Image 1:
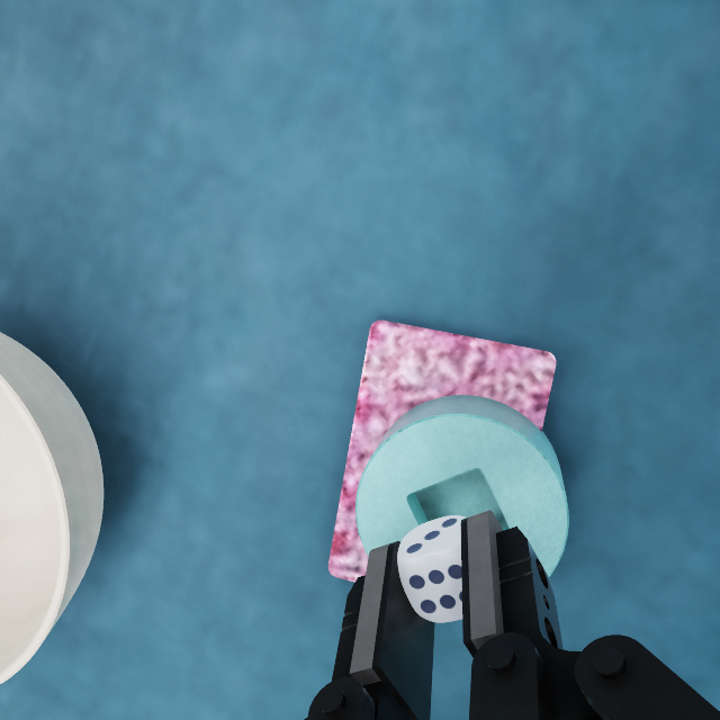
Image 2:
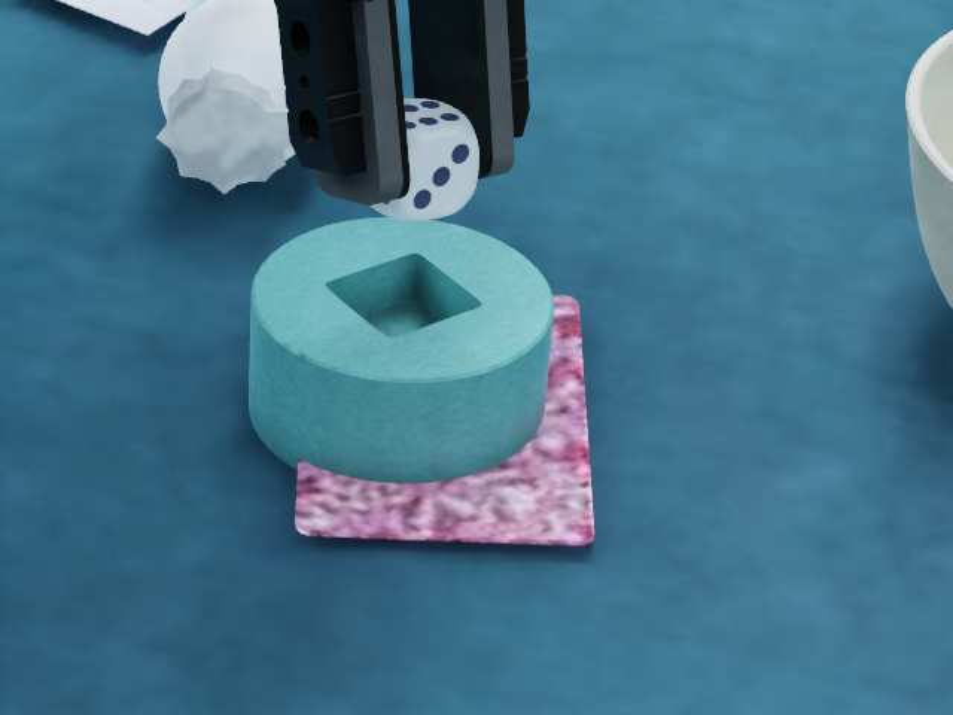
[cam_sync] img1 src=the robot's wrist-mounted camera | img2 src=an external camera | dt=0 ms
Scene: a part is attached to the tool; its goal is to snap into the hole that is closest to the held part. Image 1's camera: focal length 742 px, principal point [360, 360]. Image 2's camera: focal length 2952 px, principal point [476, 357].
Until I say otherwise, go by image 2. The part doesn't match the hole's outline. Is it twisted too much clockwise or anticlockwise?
clockwise
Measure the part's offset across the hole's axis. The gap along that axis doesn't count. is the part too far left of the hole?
no
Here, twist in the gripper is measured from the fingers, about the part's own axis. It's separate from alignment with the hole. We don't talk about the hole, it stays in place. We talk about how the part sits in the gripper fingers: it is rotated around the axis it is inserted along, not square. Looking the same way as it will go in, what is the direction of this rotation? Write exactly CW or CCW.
CW
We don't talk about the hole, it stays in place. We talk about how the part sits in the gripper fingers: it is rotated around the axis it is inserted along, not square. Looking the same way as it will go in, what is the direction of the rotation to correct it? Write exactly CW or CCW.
CCW
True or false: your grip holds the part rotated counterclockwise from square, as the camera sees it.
False
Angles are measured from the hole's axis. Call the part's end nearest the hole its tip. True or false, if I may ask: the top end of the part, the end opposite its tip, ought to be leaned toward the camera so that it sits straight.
True
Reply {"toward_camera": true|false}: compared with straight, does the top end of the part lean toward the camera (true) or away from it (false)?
{"toward_camera": false}
